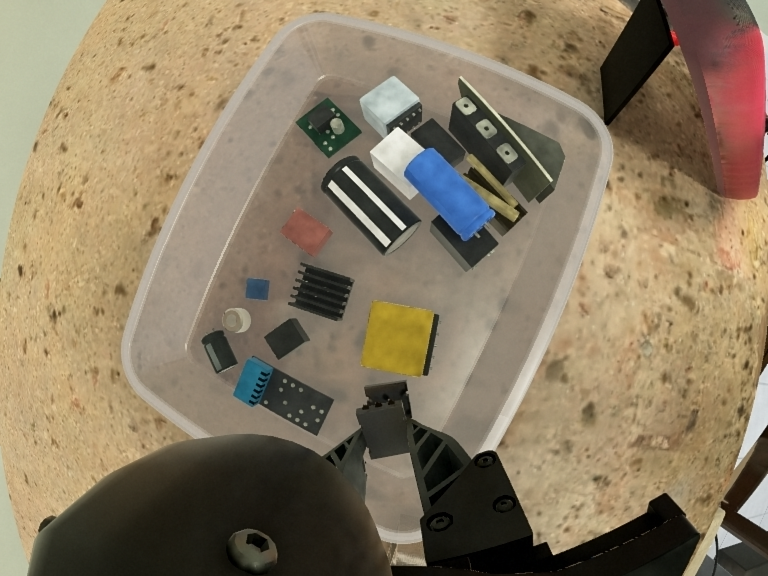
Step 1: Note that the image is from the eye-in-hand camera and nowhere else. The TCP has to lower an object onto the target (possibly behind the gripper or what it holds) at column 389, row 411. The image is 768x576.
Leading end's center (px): x=385, y=427
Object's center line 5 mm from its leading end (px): x=385, y=434
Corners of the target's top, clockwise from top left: x=363, y=387, x=406, y=381, x=415, y=434, x=372, y=439
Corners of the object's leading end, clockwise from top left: x=356, y=408, x=401, y=399, x=413, y=445, x=371, y=453
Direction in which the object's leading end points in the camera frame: [0.00, -0.21, 0.98]
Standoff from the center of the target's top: 9 mm
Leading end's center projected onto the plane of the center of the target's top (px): x=387, y=421
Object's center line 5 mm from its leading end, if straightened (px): x=384, y=431
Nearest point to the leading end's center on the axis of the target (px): x=388, y=416
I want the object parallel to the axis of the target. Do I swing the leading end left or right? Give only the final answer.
Right
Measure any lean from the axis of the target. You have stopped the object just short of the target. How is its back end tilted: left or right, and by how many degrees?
Right, 8°
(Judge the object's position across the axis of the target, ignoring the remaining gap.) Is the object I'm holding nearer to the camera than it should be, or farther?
It's farther than it should be.
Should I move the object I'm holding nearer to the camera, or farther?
I should move it nearer.
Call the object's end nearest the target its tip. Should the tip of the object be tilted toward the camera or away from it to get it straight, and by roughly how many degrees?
Away from the camera, 14°
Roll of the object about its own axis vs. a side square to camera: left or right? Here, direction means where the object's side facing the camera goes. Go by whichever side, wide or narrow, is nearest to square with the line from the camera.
Left
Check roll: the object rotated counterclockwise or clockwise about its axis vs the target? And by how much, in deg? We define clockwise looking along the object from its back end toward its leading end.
Counterclockwise, 4 degrees
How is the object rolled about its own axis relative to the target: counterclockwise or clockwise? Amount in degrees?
Counterclockwise, 4 degrees
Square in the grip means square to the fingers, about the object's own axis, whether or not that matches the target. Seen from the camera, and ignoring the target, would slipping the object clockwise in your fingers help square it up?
No
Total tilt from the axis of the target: 17 degrees
